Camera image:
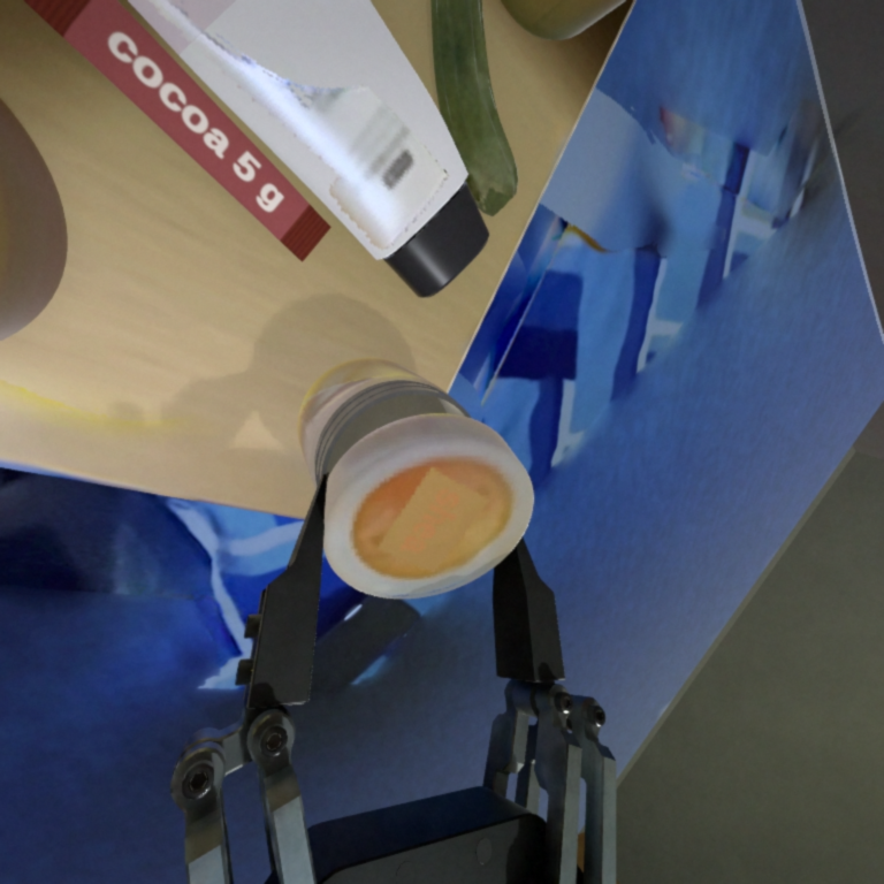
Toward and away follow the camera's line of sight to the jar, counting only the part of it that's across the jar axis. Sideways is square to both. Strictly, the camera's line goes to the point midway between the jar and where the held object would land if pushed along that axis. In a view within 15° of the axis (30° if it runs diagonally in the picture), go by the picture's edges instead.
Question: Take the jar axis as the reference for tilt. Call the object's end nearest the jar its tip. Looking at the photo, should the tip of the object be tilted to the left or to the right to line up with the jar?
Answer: To the left.
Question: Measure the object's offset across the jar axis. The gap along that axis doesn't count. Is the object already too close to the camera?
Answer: No
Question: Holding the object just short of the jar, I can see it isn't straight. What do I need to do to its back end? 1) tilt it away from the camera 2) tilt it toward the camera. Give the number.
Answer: 2
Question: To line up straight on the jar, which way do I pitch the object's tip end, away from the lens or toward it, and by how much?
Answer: Away from the lens, 3°
